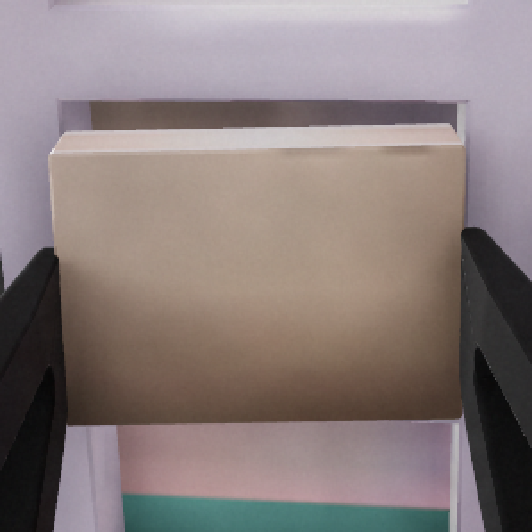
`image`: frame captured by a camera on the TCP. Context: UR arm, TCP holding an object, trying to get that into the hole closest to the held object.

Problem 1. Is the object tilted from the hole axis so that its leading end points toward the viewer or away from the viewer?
Away
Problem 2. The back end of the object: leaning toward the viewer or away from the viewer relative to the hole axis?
Toward
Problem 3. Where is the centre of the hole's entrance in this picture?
(263, 236)
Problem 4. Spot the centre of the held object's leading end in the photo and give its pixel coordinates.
(260, 258)
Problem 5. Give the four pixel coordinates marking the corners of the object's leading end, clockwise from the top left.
(63, 130), (451, 122), (449, 380), (77, 387)
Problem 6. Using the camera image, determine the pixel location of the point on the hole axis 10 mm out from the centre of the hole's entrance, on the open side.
(255, 272)
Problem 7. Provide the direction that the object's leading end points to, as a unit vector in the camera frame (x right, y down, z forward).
[0.01, -0.17, 0.99]
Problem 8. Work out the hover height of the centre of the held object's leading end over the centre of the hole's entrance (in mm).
5.5 mm
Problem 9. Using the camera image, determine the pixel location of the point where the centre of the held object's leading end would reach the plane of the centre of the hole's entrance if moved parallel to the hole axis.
(264, 238)
